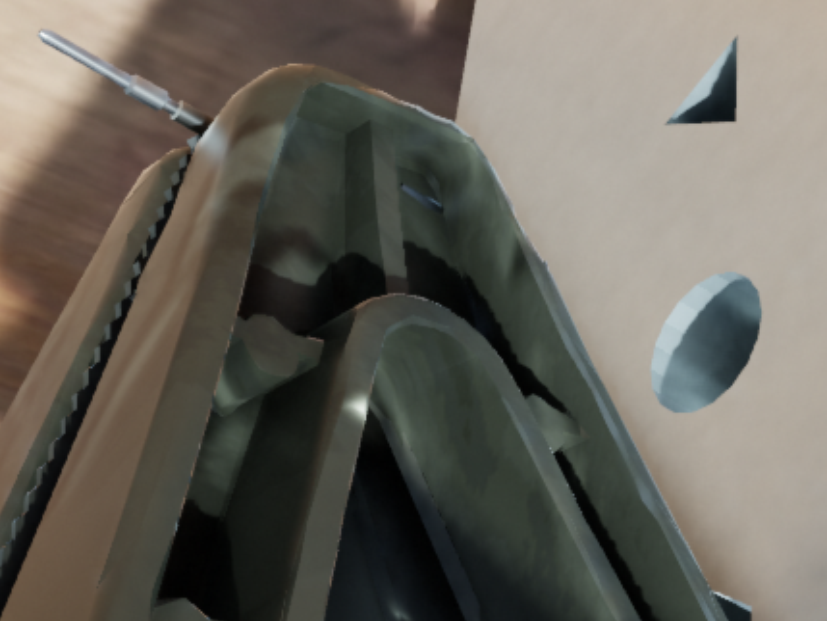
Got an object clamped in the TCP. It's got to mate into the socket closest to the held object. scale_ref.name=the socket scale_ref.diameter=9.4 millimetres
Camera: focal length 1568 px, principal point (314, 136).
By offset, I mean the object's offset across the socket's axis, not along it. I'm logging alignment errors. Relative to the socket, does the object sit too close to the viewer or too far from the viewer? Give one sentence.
It sits too close to the viewer.
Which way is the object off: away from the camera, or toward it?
toward
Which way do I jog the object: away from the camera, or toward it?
away
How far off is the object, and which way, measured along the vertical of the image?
3.3 mm toward the bottom
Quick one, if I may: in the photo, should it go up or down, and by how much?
Up, 3.3 mm
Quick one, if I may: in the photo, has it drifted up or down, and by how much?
Down, 3.3 mm
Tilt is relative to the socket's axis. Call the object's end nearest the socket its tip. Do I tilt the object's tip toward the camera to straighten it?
Yes.
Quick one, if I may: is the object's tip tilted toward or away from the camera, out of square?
Away
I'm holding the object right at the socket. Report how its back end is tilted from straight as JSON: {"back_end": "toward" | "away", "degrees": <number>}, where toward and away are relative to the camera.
{"back_end": "toward", "degrees": 6}
